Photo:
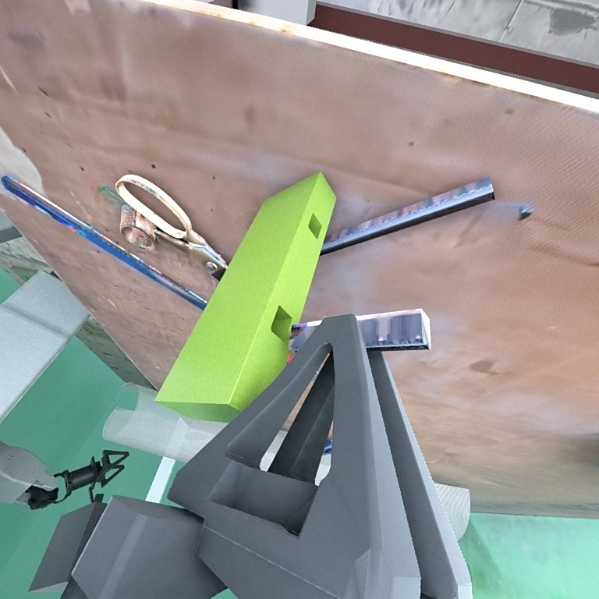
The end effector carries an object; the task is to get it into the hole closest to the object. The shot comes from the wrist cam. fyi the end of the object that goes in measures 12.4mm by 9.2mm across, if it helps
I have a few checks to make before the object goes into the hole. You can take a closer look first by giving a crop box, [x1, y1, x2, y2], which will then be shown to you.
[220, 270, 370, 420]
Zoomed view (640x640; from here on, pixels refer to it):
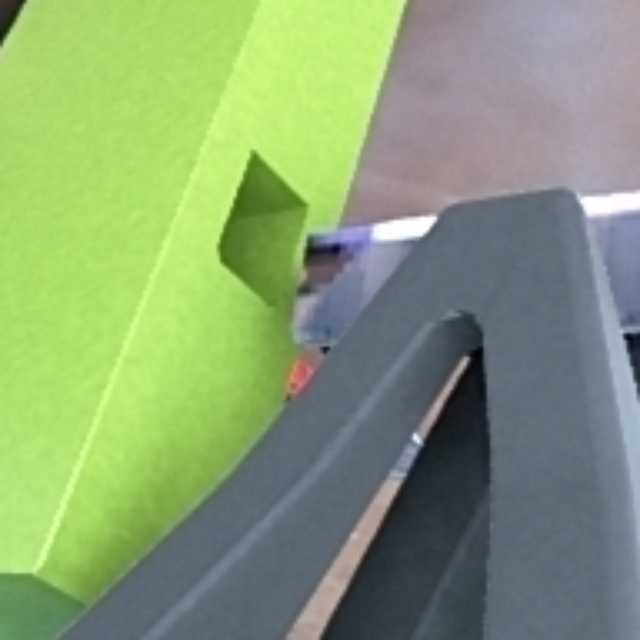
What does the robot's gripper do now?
Turn the object 12° clockwise, as seen from its rear end. Move the object 9 mm up in the image. Then push it straight in.
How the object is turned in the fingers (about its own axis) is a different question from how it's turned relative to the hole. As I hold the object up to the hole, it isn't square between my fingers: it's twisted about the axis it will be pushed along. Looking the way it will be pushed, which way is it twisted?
Counterclockwise
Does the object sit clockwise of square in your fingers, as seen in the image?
No
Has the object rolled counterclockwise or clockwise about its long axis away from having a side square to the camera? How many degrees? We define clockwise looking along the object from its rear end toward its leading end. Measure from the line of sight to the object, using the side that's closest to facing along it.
Clockwise, 24°
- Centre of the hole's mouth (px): [264, 229]
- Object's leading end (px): [325, 299]
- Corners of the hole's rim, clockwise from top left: [252, 148], [309, 205], [275, 312], [213, 256]
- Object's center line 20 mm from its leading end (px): [484, 282]
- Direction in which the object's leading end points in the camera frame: [-0.78, 0.17, 0.60]
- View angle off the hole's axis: 50°
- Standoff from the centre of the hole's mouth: 8 mm
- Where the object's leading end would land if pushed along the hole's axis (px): [271, 306]
